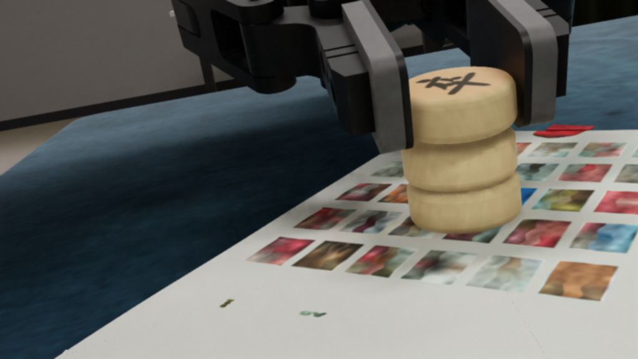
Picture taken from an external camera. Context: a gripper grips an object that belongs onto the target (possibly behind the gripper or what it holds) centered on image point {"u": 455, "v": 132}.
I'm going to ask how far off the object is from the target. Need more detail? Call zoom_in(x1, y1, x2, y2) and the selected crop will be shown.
zoom_in(360, 0, 590, 230)
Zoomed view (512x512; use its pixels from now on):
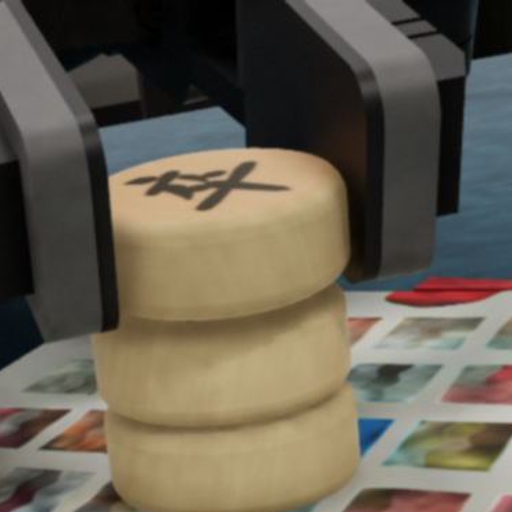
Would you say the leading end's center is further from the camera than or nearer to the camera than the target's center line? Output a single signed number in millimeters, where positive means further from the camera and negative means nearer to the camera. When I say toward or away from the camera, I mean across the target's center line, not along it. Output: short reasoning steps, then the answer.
Leading end at (216, 277), target at (213, 295)
Gap along the axis ≈ 2.7 mm
Pushed straight on, it lands at (219, 304)
Its miss has a component of 9.9 px nearer to the camera
Scale that way ≈ 2.59 px/mm
Offset = 9.9 / 2.59 = 3.8 mm
Answer: -3.8
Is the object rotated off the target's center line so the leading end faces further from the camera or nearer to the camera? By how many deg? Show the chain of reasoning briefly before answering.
Leading end at (216, 277)
10 mm back along its center line: (207, 179)
If it were straight, that would be at (205, 177)
The difference has a component of 1.9 px nearer to the camera
At about 1.91 px/mm, that's 1.9 / 1.91 = 1.0 mm
Its top leans asin(1.0 / 10) = 6° that way, so its leading end points further from the camera
Answer: Further, 6°
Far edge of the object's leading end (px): (212, 237)
